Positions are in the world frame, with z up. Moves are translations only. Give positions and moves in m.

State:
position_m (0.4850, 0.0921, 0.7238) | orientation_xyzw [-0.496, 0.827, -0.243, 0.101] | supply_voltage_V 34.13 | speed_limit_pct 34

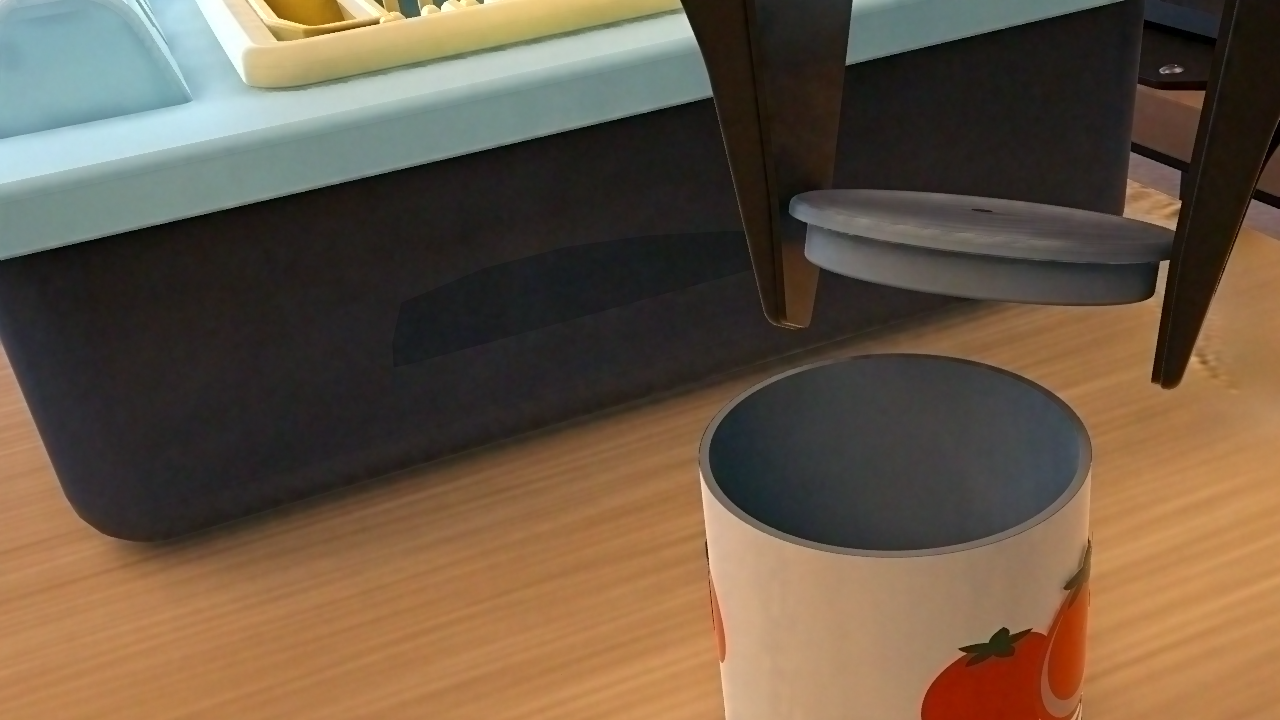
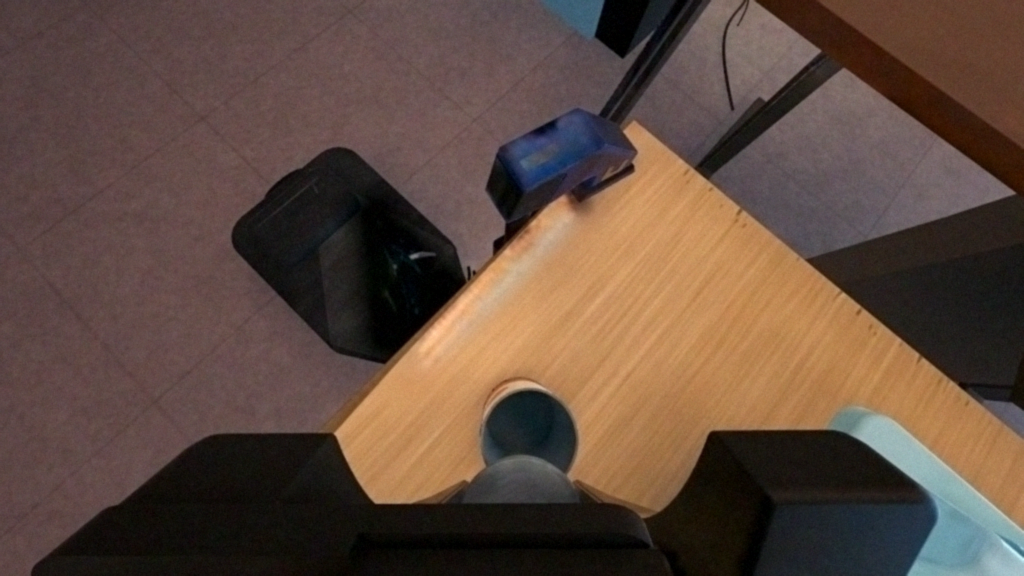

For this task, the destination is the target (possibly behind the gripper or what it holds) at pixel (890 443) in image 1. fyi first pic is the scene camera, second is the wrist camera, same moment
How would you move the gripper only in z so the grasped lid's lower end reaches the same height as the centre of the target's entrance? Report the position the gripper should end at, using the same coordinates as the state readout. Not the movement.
(0.4850, 0.0921, 0.7111)

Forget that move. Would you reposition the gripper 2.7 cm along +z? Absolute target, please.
(0.4850, 0.0921, 0.7508)
